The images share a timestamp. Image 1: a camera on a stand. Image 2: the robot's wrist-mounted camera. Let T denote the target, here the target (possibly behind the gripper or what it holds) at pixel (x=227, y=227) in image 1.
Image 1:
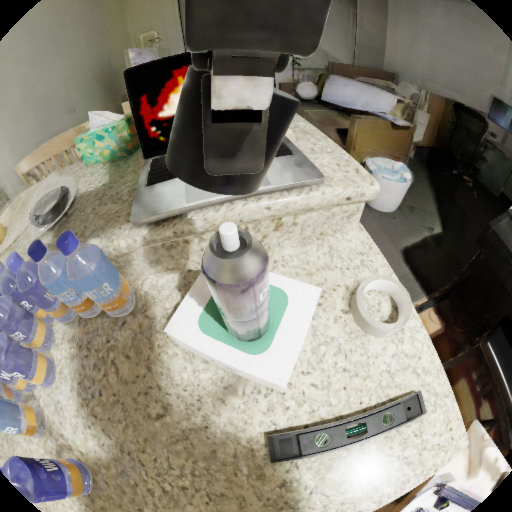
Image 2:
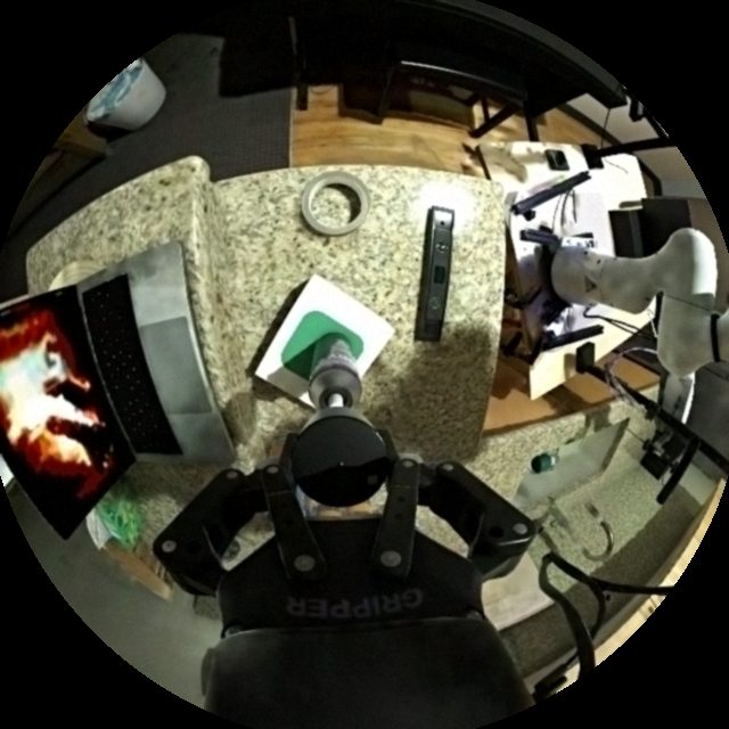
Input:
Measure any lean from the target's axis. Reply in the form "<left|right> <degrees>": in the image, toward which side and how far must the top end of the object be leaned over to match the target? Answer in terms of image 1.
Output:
left 25

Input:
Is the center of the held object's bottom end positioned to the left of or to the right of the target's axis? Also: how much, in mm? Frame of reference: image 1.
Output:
0 mm
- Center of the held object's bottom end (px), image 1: (215, 166)
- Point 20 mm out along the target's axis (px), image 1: (222, 202)
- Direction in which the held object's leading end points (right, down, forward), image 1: [-0.36, 0.65, 0.67]
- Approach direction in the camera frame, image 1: [0.06, 0.62, 0.78]
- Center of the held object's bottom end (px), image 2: (338, 443)
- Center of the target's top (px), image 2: (336, 409)
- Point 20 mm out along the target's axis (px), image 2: (336, 423)
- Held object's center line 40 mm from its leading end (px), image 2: (339, 460)
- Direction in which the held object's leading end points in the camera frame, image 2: [-0.11, 0.06, 0.99]
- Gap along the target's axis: 44 mm
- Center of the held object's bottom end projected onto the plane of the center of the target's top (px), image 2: (336, 409)
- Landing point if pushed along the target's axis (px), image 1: (227, 227)
